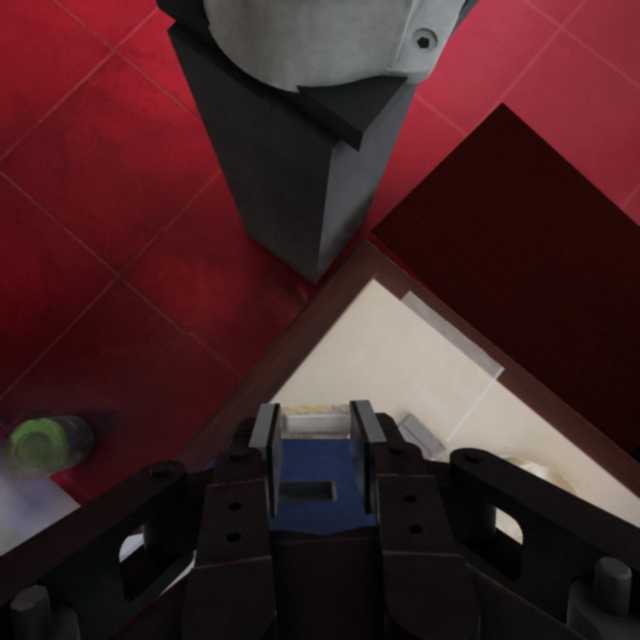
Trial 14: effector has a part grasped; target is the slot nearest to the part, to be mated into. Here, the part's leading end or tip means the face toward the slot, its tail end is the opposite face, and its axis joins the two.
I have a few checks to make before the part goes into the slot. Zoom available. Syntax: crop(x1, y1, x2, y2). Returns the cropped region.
crop(210, 370, 420, 580)
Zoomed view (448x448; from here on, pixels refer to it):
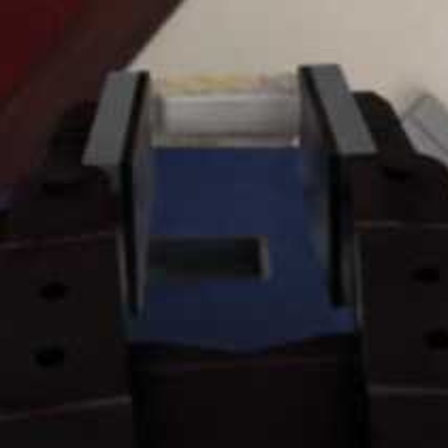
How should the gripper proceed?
Swing the part's tail end 2° away from the camera, pivoting on its leading end. Shift the part 7.8 mm left and 8.5 mm away from the camera. Then push it straight in.
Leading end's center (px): (223, 139)
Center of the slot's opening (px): (181, 259)
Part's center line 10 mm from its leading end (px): (223, 91)
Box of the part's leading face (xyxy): [151, 125, 296, 154]
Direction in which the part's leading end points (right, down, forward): [0.00, 0.91, 0.41]
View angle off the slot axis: 47°
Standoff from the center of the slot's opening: 34.4 mm
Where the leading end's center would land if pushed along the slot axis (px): (222, 291)
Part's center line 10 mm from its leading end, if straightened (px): (223, 90)
